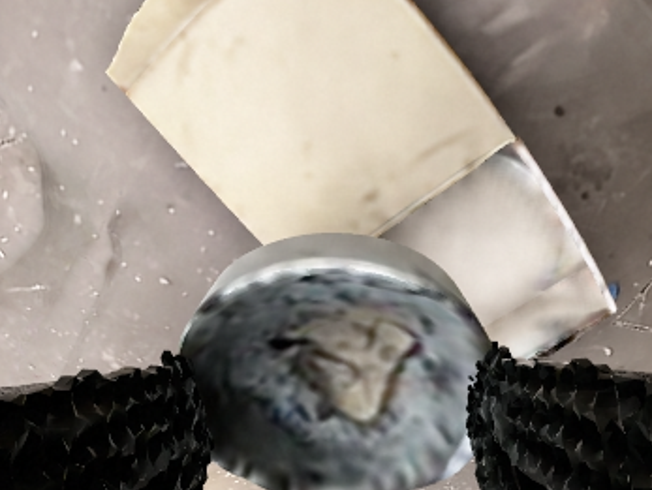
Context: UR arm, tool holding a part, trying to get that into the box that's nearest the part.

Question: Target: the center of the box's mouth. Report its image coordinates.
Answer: (473, 294)
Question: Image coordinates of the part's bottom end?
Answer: (341, 352)
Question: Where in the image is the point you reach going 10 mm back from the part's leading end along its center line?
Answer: (341, 392)
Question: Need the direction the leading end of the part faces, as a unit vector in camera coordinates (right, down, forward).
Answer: [0.02, -0.65, 0.76]
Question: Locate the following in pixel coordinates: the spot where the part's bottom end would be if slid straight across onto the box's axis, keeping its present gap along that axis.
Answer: (497, 378)
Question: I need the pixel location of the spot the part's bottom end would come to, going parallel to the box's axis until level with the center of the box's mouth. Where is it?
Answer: (340, 267)
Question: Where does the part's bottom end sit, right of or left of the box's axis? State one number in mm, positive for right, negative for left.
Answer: -27
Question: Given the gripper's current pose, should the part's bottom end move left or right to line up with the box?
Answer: right
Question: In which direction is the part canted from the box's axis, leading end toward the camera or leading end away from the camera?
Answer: away
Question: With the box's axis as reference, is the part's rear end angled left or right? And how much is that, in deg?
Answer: 1 degree right
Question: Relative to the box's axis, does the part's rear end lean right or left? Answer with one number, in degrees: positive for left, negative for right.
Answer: -1
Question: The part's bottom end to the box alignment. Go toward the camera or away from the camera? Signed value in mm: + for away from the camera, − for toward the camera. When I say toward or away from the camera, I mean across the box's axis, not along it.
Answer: 13
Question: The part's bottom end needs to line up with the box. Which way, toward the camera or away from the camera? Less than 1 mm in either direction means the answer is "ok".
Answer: away
